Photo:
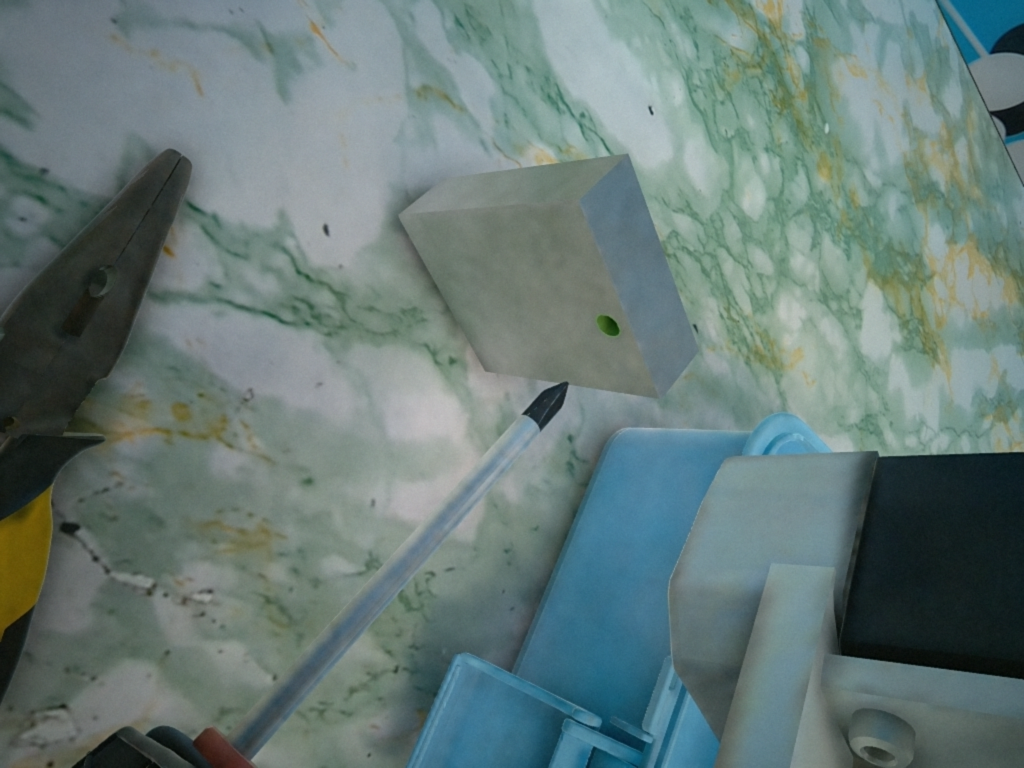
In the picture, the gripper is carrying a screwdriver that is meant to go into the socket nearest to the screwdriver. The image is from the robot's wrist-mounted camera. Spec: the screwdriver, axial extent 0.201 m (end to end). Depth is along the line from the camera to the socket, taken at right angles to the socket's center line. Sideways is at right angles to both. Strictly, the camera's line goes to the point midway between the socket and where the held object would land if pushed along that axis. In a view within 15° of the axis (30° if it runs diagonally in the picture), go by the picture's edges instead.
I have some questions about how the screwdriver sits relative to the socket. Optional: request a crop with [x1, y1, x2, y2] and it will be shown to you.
[510, 290, 680, 460]
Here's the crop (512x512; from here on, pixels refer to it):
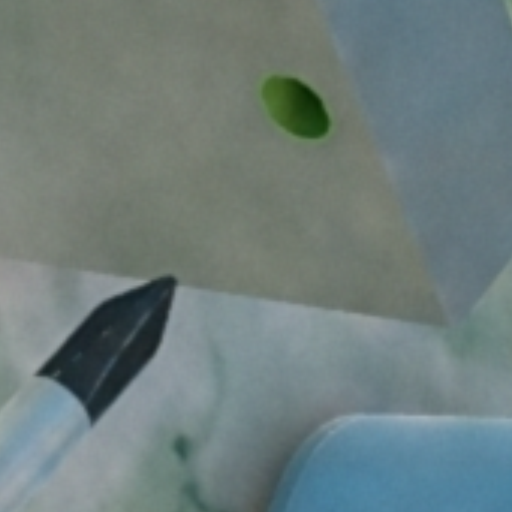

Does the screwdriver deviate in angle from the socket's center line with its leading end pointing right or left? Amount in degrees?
1° right

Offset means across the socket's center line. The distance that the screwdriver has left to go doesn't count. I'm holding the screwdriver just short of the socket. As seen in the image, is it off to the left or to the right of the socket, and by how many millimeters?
To the right, 1.7 mm

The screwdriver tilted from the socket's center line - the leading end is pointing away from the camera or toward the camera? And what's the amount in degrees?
1° away

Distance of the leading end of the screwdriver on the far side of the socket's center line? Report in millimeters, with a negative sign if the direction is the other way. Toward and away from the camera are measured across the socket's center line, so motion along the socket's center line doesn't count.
-3.5

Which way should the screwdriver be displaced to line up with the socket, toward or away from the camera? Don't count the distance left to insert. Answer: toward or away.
away

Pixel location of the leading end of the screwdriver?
(172, 279)

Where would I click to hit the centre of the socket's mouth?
(295, 107)

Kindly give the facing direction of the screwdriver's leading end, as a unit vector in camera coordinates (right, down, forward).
[0.61, -0.63, 0.48]

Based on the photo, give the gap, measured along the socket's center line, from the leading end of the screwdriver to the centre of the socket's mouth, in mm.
23.0

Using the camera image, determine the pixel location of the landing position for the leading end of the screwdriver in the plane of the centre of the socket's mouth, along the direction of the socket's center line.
(327, 102)

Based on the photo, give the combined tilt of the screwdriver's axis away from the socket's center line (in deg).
1
